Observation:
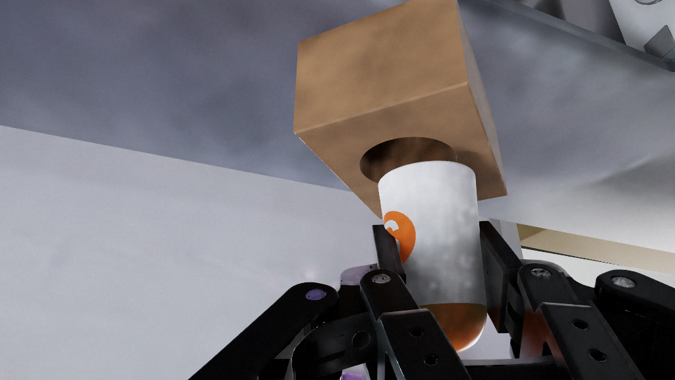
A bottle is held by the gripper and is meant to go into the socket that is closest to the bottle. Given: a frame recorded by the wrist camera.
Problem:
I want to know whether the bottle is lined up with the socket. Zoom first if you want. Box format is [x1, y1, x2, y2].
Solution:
[210, 50, 540, 380]
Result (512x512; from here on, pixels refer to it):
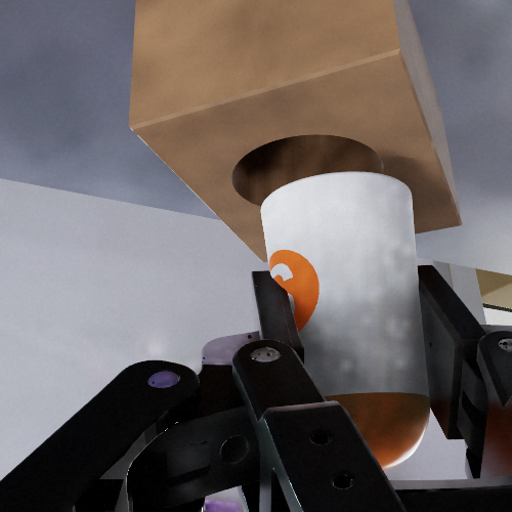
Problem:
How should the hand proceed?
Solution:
Swing the bottle's back end 5.6° toward the viewer, pivoting on its leading end. Move the bottle 6 mm to the left. Then push it straight in.
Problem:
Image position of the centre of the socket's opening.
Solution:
[306, 176]
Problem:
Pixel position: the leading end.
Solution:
[334, 202]
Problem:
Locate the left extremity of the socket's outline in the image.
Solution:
[232, 183]
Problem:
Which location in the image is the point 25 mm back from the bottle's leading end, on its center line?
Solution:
[346, 306]
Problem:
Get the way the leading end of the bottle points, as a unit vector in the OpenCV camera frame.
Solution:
[-0.03, -0.92, 0.38]
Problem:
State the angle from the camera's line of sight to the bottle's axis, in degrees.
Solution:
67.3
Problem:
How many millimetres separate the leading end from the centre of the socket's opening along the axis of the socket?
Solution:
8 mm
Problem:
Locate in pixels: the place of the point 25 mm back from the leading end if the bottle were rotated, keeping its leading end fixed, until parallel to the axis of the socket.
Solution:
[344, 302]
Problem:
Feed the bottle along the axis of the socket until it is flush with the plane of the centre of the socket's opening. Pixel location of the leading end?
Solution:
[331, 174]
